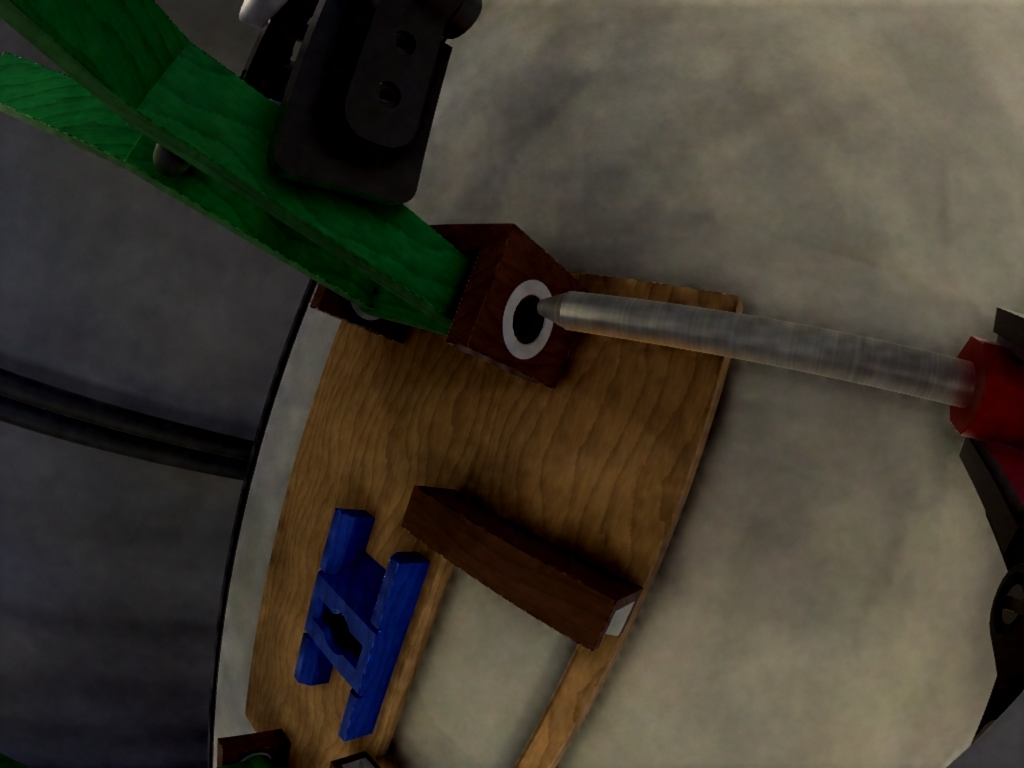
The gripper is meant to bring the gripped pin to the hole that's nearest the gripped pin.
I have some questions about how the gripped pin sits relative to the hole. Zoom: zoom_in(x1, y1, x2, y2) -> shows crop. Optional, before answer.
zoom_in(450, 190, 670, 410)
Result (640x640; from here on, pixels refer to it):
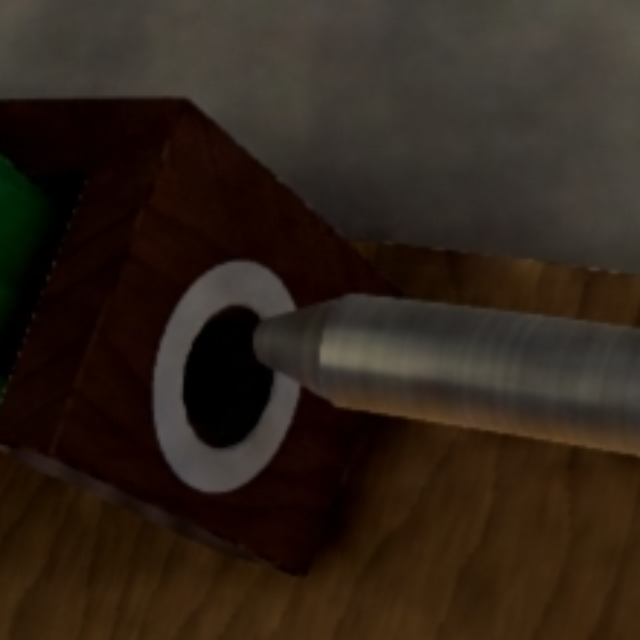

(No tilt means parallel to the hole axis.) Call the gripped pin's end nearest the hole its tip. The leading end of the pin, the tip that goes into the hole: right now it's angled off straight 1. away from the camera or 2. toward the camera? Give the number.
2

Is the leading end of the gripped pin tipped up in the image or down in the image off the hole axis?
Down

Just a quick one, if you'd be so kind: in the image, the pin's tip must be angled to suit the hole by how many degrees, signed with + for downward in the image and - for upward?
-2°

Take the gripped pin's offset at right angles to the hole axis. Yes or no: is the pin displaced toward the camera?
Yes

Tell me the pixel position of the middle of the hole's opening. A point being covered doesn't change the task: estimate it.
(230,377)

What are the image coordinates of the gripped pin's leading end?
(262,340)

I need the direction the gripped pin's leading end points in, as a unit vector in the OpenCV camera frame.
[-0.83, -0.19, 0.53]

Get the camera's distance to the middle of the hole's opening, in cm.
11.7 cm

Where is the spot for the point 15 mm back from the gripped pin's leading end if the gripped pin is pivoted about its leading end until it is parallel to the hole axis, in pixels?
(420,366)

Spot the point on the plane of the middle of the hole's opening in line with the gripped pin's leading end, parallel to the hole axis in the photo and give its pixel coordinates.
(190,328)

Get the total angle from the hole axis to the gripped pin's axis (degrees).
7
